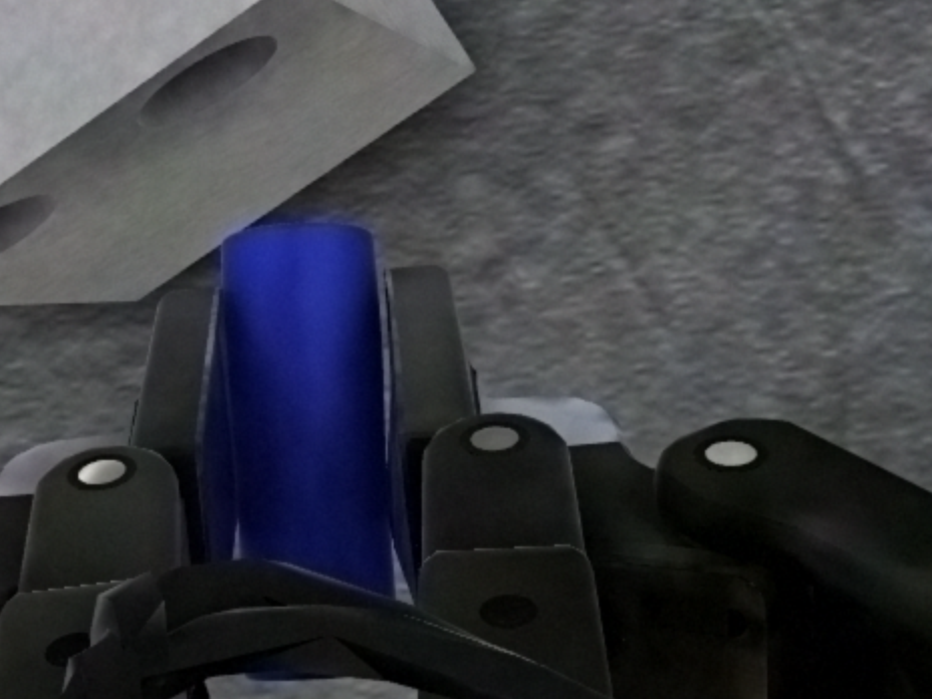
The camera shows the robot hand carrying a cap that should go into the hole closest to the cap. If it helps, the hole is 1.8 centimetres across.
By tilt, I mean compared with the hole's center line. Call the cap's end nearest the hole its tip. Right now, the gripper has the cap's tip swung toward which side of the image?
Right

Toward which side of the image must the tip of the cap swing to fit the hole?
Left
